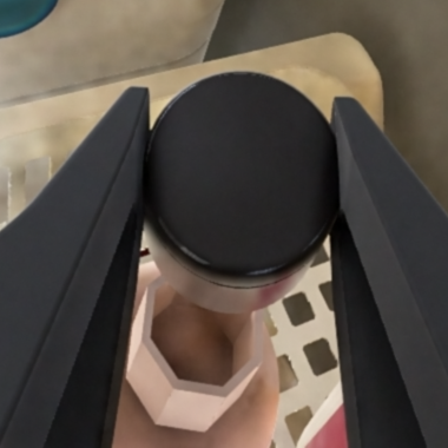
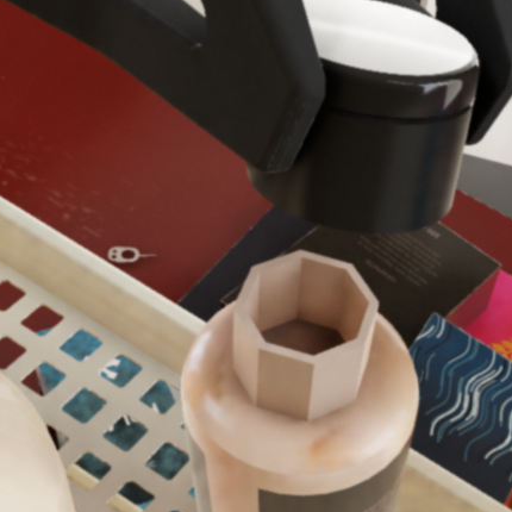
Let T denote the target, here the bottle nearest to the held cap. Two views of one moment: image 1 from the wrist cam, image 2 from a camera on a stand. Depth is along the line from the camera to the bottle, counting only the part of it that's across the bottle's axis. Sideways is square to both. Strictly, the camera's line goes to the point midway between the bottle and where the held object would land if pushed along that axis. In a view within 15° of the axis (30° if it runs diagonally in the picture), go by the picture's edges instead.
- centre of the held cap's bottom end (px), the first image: x=232, y=210
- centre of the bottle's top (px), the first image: x=204, y=322
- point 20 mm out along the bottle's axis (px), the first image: x=232, y=266
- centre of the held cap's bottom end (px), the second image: x=351, y=179
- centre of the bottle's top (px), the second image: x=307, y=304
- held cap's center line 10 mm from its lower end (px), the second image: x=363, y=106
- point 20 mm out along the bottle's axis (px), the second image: x=316, y=212
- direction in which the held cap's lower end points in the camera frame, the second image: [-0.19, 0.81, 0.56]
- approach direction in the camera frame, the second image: [-0.15, 0.60, 0.78]
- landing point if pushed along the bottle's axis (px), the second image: x=332, y=317
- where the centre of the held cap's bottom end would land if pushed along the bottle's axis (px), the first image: x=192, y=296
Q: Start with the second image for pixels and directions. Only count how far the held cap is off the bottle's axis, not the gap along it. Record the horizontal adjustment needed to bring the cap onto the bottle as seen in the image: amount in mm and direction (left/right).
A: 4 mm left
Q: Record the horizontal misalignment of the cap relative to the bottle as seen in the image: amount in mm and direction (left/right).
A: 4 mm right
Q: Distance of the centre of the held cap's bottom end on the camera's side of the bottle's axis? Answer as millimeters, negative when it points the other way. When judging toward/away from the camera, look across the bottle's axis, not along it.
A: 2
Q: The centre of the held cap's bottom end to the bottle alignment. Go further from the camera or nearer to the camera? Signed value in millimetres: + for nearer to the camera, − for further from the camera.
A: -2
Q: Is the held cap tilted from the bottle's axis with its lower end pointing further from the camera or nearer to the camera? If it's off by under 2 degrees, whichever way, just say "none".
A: nearer
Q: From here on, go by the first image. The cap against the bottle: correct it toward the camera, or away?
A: toward the camera
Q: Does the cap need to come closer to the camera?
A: Yes.
